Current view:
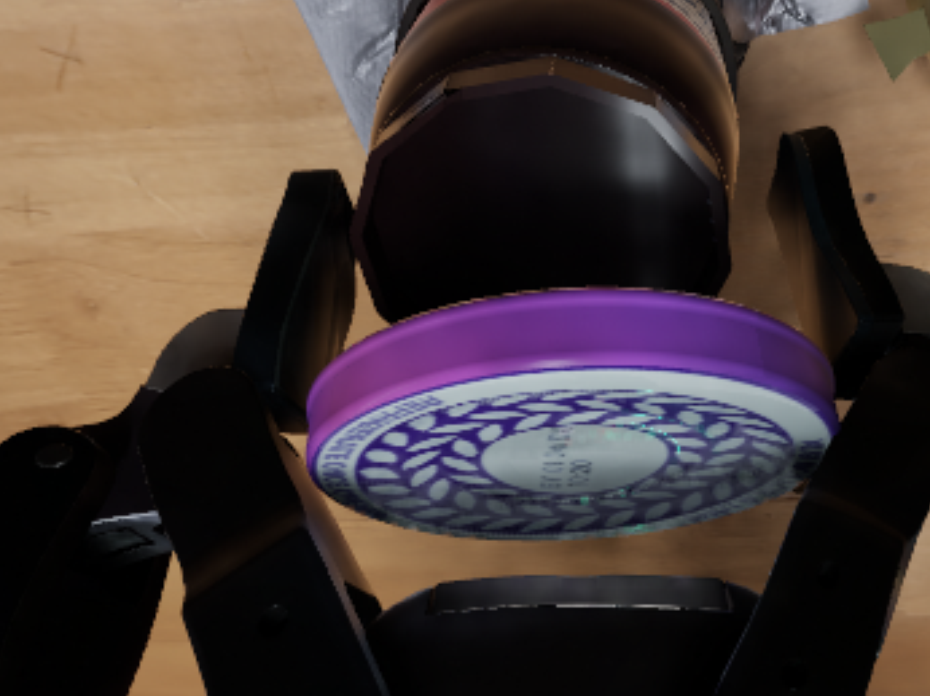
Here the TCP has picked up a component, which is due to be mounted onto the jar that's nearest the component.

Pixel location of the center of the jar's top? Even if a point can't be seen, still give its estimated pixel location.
(539, 251)
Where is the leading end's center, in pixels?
(572, 411)
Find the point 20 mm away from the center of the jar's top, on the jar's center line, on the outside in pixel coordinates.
(526, 334)
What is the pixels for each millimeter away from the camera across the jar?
5.3
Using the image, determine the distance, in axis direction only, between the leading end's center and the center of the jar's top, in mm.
28
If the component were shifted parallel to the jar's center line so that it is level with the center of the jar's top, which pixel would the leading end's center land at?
(580, 286)
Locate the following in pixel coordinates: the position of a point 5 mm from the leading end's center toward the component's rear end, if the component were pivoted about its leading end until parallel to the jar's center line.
(570, 441)
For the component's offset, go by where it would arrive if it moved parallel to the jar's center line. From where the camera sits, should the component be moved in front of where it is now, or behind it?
in front
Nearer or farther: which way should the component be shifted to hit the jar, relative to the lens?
Nearer
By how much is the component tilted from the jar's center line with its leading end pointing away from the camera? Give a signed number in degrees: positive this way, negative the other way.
-24
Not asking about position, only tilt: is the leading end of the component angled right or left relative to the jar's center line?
Left
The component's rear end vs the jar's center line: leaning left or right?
Right
